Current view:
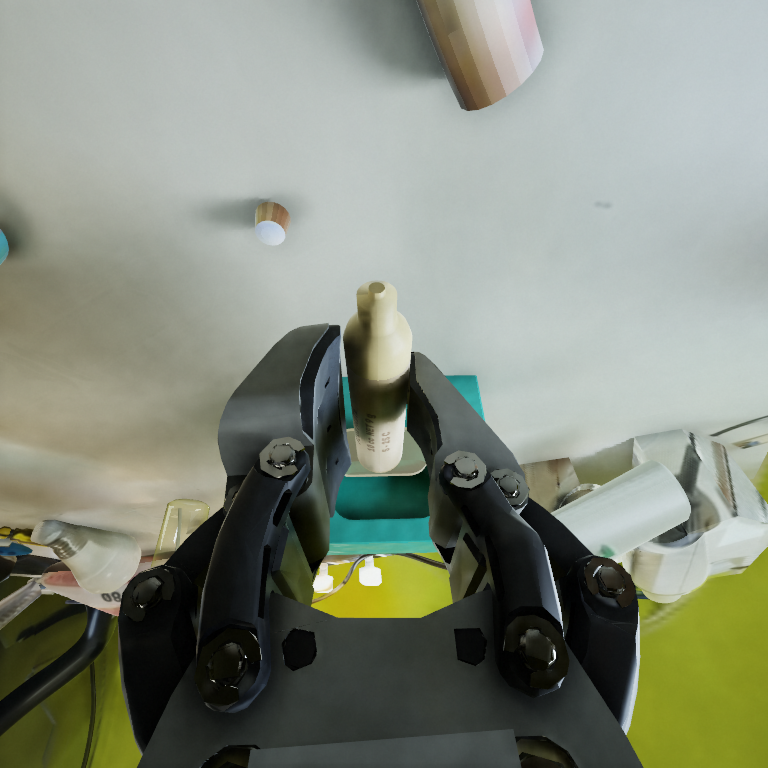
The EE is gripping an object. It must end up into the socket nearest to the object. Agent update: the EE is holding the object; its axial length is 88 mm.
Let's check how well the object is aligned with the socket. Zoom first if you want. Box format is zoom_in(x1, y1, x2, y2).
zoom_in(130, 200, 520, 590)
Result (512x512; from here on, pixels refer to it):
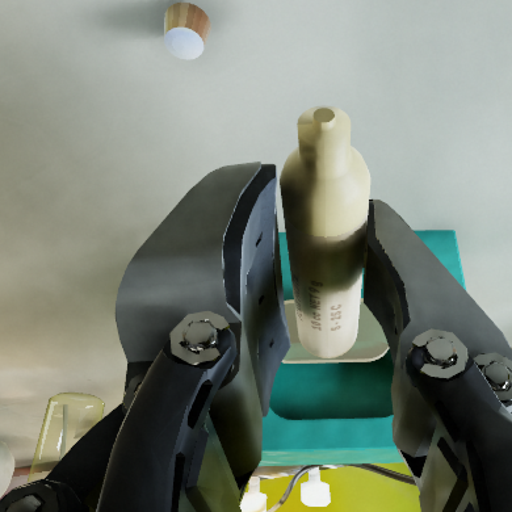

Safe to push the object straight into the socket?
Not yet. Move the object 3 mm right and 15 mm to the near side. Then push it straight in.

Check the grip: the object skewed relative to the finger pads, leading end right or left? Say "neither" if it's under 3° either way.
neither

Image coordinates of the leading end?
(327, 331)

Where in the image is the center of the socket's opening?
(336, 379)

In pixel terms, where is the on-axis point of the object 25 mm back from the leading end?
(327, 291)

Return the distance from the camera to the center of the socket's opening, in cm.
16.3 cm

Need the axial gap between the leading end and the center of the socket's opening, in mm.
1

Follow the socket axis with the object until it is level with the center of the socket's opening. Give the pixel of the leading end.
(327, 332)
